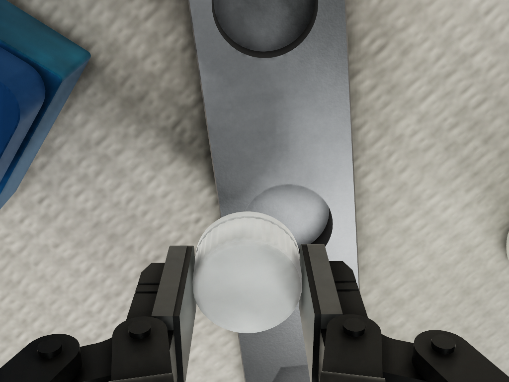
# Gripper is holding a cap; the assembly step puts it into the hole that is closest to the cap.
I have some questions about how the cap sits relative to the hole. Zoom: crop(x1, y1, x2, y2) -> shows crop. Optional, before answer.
crop(90, 70, 360, 340)
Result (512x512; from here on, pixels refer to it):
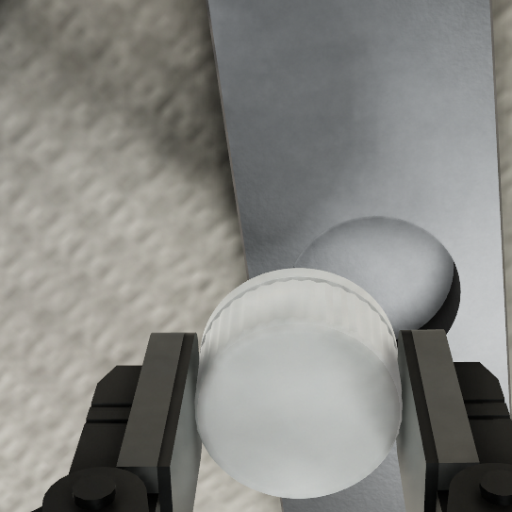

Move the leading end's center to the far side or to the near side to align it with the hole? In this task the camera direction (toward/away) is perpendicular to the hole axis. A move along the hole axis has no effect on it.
far side

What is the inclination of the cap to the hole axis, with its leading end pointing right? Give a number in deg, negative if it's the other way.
0.1

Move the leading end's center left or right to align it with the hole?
right

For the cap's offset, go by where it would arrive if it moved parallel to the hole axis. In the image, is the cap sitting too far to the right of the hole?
No
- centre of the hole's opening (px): (373,295)
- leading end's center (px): (298,356)
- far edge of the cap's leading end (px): (305,440)
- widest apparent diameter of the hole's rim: 174 px
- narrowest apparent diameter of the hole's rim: 154 px
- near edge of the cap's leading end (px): (291,267)
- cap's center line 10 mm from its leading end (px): (298,388)
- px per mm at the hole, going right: 5.3
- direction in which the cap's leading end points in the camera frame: [-0.01, -0.38, 0.92]
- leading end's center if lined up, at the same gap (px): (385,382)
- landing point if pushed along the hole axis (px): (298,272)
